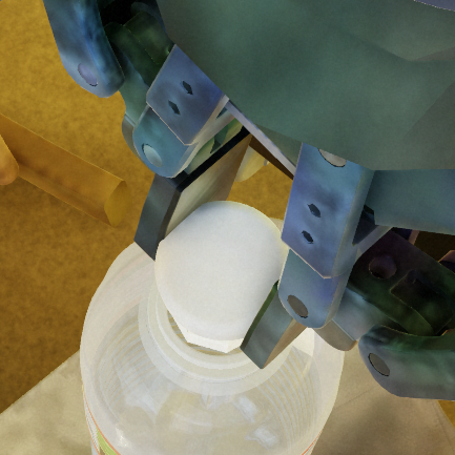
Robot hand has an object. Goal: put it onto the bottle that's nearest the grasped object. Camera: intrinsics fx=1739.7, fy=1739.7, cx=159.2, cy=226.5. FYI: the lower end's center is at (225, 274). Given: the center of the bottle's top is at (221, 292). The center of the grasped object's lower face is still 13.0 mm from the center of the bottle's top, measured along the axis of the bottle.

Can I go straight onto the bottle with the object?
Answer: No. Tilt the object's tail end 5 deg right and 9 deg away from the camera, pivoting on its lower end. Then guide it straight on.

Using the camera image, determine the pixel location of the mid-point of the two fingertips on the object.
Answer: (230, 273)

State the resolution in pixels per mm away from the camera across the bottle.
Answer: 4.4

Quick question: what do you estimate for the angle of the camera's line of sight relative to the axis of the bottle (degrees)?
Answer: 17 deg

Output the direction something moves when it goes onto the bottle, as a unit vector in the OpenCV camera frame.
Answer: [-0.02, 0.33, 0.94]

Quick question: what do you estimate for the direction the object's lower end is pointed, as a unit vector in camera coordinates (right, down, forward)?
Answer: [0.10, 0.19, 0.98]

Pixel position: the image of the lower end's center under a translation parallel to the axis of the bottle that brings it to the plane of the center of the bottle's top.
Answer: (221, 292)

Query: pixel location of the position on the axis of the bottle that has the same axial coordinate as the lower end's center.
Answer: (224, 274)
